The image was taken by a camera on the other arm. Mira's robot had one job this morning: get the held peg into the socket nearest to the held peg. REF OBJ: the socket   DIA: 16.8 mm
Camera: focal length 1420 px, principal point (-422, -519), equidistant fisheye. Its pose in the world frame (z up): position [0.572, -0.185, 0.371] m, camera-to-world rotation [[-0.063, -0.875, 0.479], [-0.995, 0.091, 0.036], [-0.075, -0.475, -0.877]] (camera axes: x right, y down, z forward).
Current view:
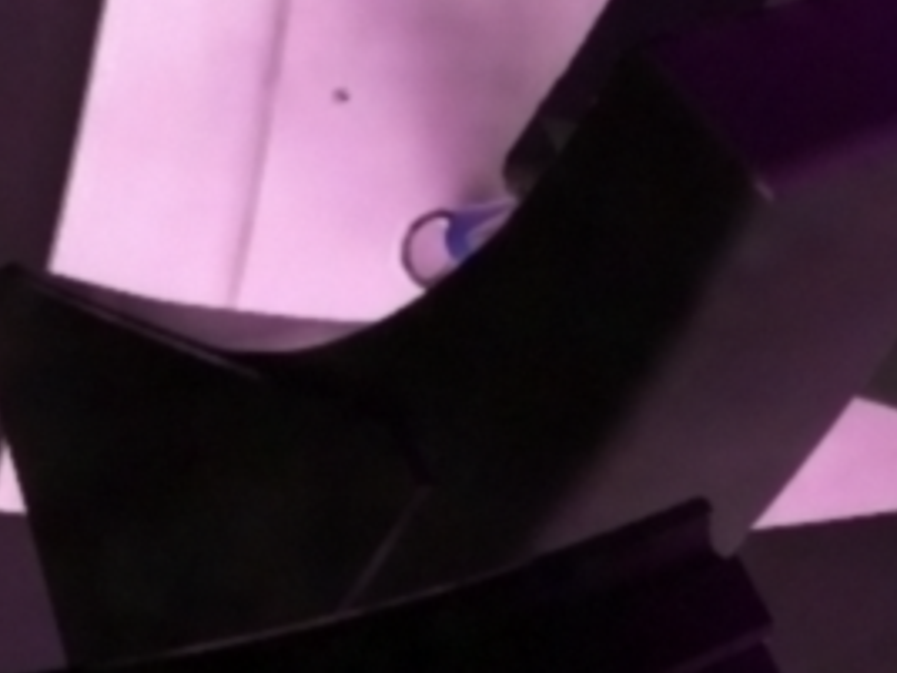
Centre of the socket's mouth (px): (437, 249)
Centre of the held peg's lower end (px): (469, 235)
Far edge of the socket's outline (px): (464, 249)
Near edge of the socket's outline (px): (410, 249)
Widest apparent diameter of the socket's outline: 64 px
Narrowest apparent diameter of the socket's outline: 52 px
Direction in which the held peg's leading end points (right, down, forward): [0.13, 0.52, 0.84]
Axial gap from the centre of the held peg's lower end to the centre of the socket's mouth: 3.5 mm
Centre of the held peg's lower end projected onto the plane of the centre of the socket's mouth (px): (463, 235)
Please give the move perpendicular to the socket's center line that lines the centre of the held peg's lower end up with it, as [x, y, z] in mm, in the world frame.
[-1.7, 8.3, 0.0]
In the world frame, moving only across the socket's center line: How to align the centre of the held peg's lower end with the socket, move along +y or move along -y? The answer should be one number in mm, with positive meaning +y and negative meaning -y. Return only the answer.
+8.3
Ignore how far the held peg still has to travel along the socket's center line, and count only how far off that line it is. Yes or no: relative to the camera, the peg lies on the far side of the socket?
Yes
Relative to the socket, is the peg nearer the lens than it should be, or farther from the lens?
Farther
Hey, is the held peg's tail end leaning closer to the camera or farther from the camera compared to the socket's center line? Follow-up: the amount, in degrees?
Unclear from this view: probably between 14° closer and 14° farther. I'd look again from closer, or from another side.
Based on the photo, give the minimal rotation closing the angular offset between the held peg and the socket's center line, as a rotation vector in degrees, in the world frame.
[3, -3, 0]
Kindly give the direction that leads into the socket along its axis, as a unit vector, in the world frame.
[0.00, 0.00, -1.00]
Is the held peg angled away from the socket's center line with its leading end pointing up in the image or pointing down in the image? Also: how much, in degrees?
Can't tell exactly from this view: somewhere between 10° up and 18° down. A closer look or another angle would help.
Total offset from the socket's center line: 8.4 mm
